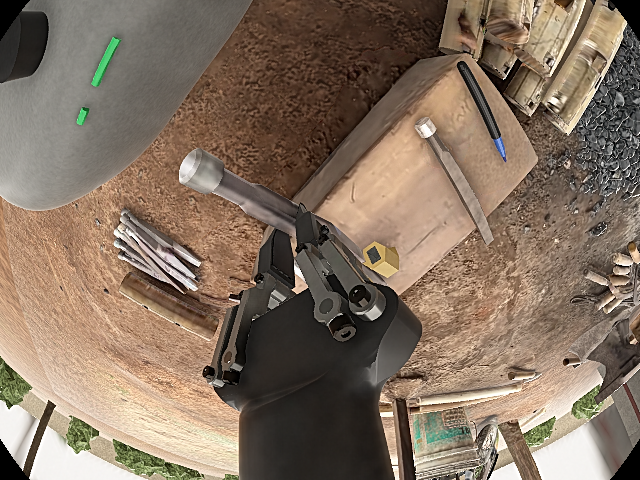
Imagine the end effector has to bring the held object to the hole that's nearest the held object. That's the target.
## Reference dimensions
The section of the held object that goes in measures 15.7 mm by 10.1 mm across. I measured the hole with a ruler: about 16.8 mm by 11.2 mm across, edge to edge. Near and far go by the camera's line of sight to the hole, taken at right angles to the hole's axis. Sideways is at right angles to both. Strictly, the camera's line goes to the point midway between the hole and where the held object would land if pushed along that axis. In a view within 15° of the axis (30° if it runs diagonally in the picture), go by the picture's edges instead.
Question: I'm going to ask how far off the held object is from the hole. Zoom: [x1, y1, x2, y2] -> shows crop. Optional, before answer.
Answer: [300, 210, 400, 310]
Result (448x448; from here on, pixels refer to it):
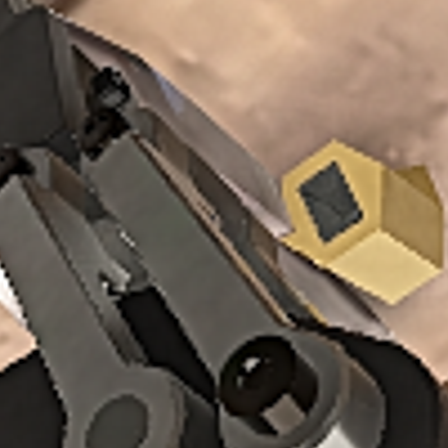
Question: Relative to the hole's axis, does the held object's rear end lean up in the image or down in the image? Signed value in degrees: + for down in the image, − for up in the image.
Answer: 1
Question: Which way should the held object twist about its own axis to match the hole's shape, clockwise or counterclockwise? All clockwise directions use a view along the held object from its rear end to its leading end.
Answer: Counterclockwise
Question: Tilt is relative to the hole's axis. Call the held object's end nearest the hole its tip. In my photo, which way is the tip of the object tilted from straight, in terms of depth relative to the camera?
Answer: Away from the camera
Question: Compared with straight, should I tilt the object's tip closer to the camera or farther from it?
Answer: Closer to the camera.
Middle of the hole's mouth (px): (329, 202)
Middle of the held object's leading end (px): (277, 209)
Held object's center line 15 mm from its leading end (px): (253, 196)
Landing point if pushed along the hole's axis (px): (315, 231)
